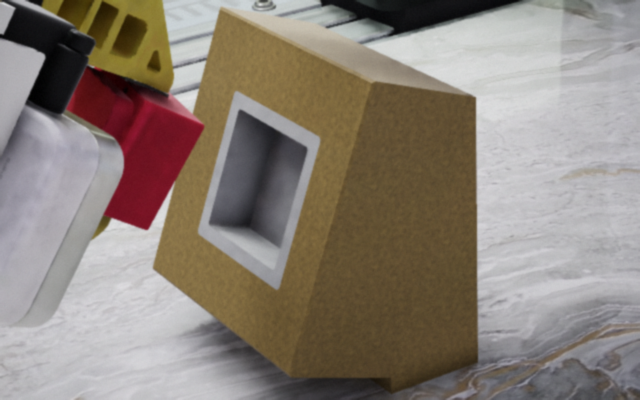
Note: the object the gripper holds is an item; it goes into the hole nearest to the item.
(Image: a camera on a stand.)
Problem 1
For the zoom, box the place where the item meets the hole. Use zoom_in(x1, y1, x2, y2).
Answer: zoom_in(50, 10, 440, 400)
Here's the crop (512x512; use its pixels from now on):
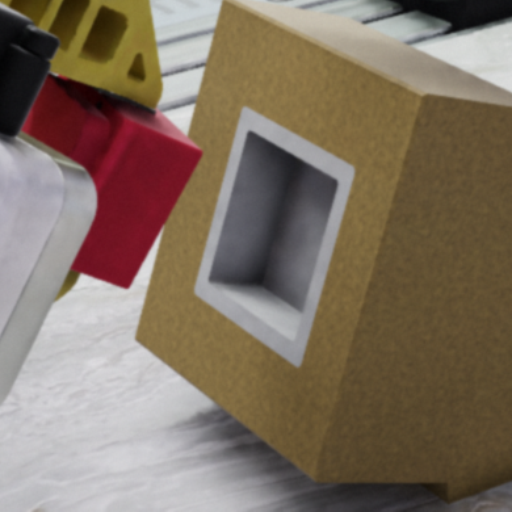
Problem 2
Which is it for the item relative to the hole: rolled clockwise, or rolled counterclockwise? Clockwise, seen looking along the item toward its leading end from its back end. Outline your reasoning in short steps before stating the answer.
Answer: Across its leading end, its midline runs from (98, 257) to (171, 121)
Matched to the hole, that would run from (101, 260) to (168, 119)
So it's rolled about 6° clockwise
Answer: Clockwise
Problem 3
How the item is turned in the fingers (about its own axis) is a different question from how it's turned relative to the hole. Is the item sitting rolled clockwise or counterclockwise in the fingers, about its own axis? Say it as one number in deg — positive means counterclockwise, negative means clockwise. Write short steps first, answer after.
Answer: Across its leading end, its midline runs from (98, 257) to (171, 121)
Square in the fingers, that would run from (101, 260) to (168, 119)
So it's rolled about 6° clockwise
Answer: -6
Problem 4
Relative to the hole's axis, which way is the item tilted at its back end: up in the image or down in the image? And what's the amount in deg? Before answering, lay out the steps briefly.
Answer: Leading end at (134, 189)
10 mm back along its center line: (94, 174)
If it were straight, that would be at (91, 185)
The difference has a component of 11.6 px up in the image
At about 5.04 px/mm, that's 11.6 / 5.04 = 2.3 mm
Its back end leans asin(2.3 / 10) = 13° that way, so its leading end points down in the image
Answer: Up, 13 degrees
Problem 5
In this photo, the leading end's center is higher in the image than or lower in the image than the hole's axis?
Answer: Higher
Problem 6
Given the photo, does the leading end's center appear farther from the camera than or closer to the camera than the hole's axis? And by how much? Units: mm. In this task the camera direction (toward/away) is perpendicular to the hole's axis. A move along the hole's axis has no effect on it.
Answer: Closer, 0.2 mm
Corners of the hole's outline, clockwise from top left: (248, 129), (339, 181), (294, 342), (207, 282)
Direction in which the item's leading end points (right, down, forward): [0.73, 0.30, 0.61]
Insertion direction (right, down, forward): [0.78, 0.07, 0.62]
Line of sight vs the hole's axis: 54 degrees
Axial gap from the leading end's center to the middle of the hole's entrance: 34.7 mm
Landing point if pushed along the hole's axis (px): (274, 204)
